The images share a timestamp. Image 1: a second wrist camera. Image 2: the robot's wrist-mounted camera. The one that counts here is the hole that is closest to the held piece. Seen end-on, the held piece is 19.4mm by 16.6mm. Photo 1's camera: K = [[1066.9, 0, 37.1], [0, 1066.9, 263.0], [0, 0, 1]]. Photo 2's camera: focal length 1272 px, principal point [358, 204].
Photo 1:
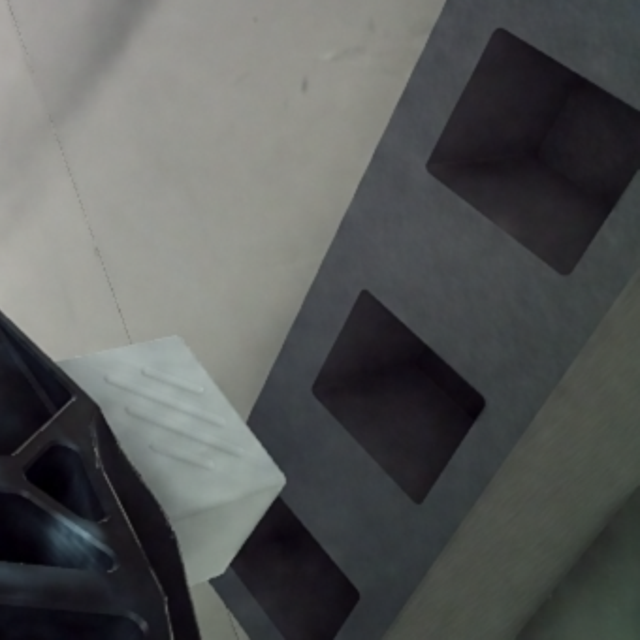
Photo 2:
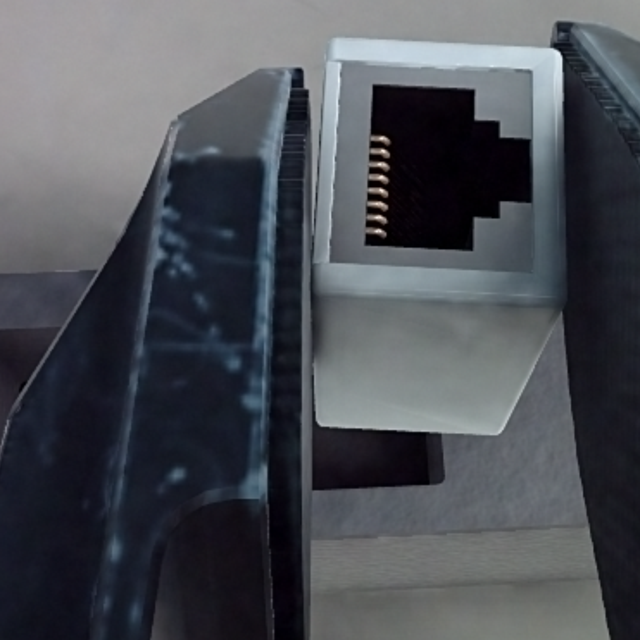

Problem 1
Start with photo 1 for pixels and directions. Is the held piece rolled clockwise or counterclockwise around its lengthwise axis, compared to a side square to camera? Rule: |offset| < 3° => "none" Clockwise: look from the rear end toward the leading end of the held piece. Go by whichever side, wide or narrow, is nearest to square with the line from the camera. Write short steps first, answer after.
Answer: Across its leading end, its midline runs from [153, 383] to [256, 530]
Square to the camera, that would run from [174, 363] to [231, 546]
So it's rolled about 28° counterclockwise
=> counterclockwise
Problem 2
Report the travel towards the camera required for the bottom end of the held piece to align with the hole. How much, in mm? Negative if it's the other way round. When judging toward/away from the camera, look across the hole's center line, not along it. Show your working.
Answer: Photo 1: leading end at [202, 453], hole at [390, 395]
Photo 2: leading end at [412, 329], hole at [361, 398]
Let g be the gap along the axis, d the offset away from photo 1's camera, and s the offset downward in photo 1
s ≈ 0.6 mm
In photo 1 it looks 19.6 mm out along the axis: 0.68 g + 0.73 d = 19.6
In photo 2 it looks 4.2 mm across the axis (right is positive): -0.89 d - 0.46 s = 4.2
Solving: g = 34.2 mm, d = -5.0 mm
=> -5.0
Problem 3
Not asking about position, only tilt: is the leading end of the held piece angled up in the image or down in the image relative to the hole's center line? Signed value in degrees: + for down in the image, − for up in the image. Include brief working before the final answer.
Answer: Leading end at [202, 453]
10 mm back along its center line: [124, 475]
If it were straight, that would be at [124, 475]
The difference has a component of 0.9 px down in the image
At about 10.38 px/mm, that's 0.9 / 10.38 = 0.1 mm
Its rear end leans asin(0.1 / 10) = 1° that way, so its leading end points up in the image
=> -1
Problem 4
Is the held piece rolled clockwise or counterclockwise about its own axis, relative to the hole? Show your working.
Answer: Across its leading end, its midline runs from [153, 383] to [256, 530]
Matched to the hole, that would run from [151, 389] to [260, 524]
So it's rolled about 6° clockwise
=> clockwise
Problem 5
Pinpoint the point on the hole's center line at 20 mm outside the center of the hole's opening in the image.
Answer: [270, 428]
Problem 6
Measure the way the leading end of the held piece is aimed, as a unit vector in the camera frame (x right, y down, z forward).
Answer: [0.85, -0.13, 0.51]
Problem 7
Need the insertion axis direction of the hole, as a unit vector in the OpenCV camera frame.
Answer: [0.85, -0.13, 0.51]
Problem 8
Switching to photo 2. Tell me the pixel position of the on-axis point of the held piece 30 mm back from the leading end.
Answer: [436, 193]
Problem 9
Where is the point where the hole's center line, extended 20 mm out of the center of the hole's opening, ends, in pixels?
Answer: [365, 344]
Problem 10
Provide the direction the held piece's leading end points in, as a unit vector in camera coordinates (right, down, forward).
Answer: [-0.02, 0.41, 0.91]
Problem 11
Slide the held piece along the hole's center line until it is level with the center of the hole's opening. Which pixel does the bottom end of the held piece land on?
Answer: [395, 424]
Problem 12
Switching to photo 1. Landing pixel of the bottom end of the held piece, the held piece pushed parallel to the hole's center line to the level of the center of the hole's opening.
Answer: [423, 391]
